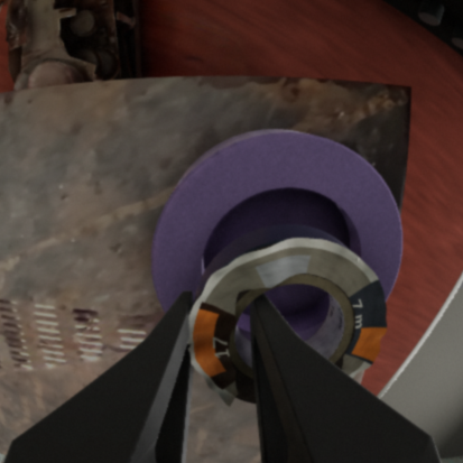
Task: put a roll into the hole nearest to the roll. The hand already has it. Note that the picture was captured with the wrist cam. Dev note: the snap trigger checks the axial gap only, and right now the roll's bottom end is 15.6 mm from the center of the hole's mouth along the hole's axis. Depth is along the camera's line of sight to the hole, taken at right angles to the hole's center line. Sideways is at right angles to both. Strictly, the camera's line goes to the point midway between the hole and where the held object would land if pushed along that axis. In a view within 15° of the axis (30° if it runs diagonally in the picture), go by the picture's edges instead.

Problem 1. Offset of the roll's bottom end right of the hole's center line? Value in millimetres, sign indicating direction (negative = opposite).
-5.7
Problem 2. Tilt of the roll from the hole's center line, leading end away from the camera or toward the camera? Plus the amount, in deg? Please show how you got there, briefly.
If it were straight, the roll would be seen about 33° from end-on
It's seen about 29° from end-on
Its rear end leans 33 - 29 = 4° toward the camera, so its leading end points away from the camera
Answer: Away, 4 deg
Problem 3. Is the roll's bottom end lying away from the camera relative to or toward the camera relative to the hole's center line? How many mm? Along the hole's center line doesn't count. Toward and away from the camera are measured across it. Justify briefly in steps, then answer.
Leading end at (282, 308), hole at (284, 268)
Gap along the axis ≈ 15.6 mm
Pushed straight in, it lands at (275, 287)
Its miss has a component of 14.5 px away from the camera
Scale that way ≈ 2.26 px/mm
Offset = 14.5 / 2.26 = 6.4 mm
Answer: Away, 6.4 mm
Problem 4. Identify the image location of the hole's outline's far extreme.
(305, 329)
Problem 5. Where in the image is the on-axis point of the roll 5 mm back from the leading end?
(284, 315)
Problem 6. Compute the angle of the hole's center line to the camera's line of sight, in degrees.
27 deg
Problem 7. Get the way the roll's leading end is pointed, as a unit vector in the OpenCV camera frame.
[0.05, -0.15, 0.99]
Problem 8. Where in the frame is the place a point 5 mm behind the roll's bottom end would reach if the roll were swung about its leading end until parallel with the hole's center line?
(284, 316)
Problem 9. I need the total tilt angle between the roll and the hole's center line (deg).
4 deg
